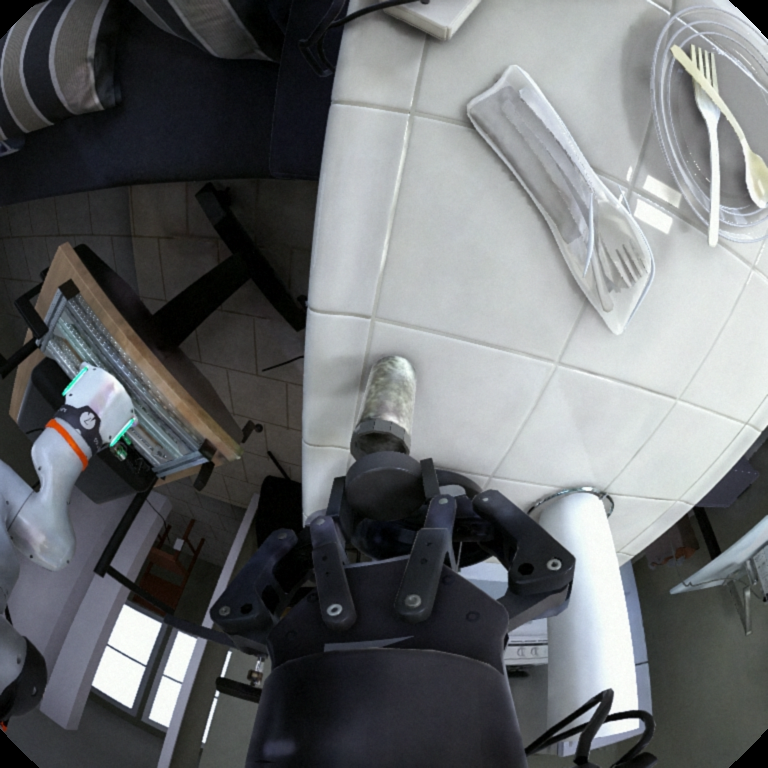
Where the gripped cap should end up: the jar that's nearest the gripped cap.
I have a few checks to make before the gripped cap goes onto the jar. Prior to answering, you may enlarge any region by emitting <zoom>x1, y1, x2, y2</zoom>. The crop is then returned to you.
<zoom>310, 360, 470, 520</zoom>
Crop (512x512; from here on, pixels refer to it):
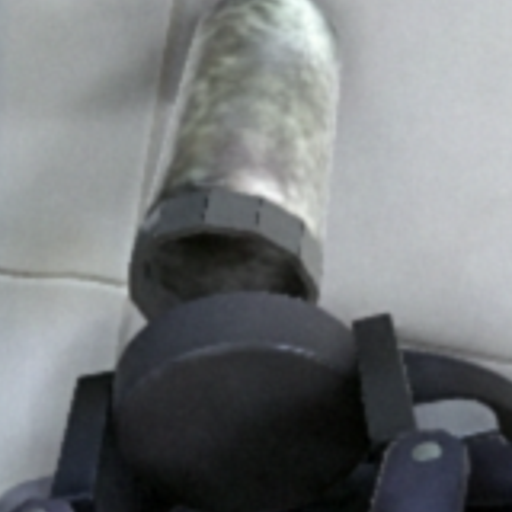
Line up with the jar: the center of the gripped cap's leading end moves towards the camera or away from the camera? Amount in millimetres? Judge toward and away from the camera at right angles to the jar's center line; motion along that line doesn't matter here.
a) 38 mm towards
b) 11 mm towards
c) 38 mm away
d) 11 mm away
d
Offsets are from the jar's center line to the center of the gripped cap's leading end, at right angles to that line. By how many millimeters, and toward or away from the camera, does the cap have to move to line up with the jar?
11 mm away from the camera.
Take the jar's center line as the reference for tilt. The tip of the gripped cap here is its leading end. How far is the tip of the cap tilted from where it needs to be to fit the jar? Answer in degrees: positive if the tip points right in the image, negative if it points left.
-9.8°
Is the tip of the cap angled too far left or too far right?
Too far left
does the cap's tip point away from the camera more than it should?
yes
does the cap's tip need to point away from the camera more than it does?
no
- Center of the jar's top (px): [222, 295]
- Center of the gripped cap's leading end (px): [241, 384]
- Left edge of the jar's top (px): [125, 278]
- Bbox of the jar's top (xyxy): [128, 225, 318, 356]
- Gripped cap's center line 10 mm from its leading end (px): [245, 426]
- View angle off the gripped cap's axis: 46.8 deg
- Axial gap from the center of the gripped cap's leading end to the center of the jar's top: 30 mm
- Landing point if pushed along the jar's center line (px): [260, 264]
